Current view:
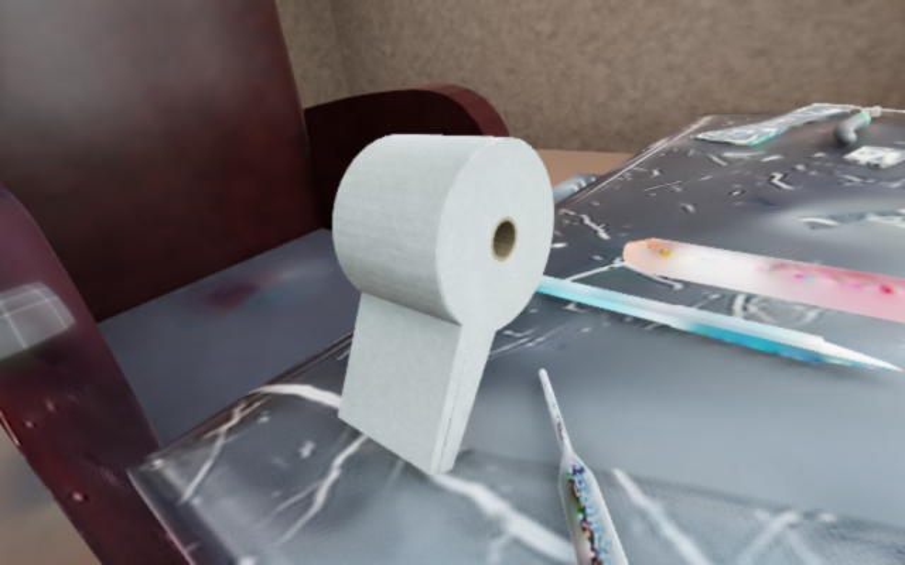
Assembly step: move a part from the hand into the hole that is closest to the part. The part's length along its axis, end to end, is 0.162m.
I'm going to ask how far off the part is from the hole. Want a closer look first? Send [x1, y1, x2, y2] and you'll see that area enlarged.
[440, 0, 790, 350]
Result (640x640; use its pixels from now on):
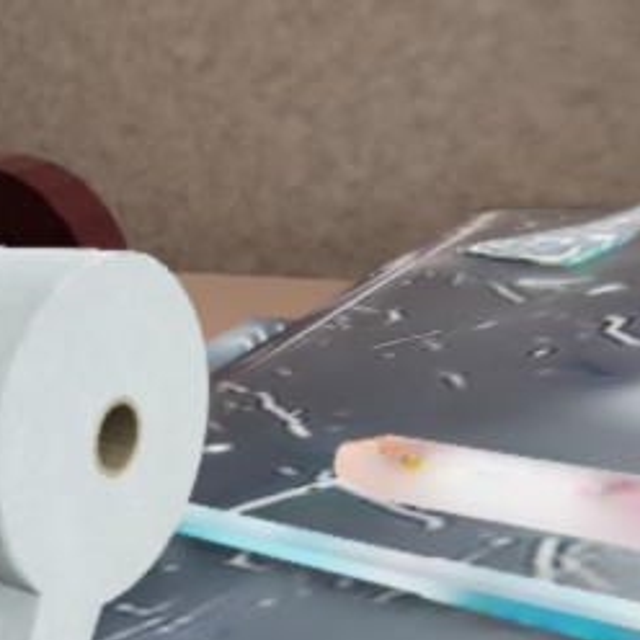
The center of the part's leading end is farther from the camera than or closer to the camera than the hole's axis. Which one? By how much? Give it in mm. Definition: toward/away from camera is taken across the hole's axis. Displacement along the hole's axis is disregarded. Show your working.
Leading end at (341, 459), hole at (118, 437)
Gap along the axis ≈ 34.0 mm
Pushed straight in, it lands at (109, 419)
Its miss has a component of 11.8 px closer to the camera
Scale that way ≈ 3.9 px/mm
Offset = 11.8 / 3.9 = 3.0 mm
=> closer, 3.0 mm
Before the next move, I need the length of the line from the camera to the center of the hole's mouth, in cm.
13.1 cm
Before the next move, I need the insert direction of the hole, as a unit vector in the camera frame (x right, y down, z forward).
[-0.75, -0.21, 0.62]
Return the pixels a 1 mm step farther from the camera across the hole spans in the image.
3.8
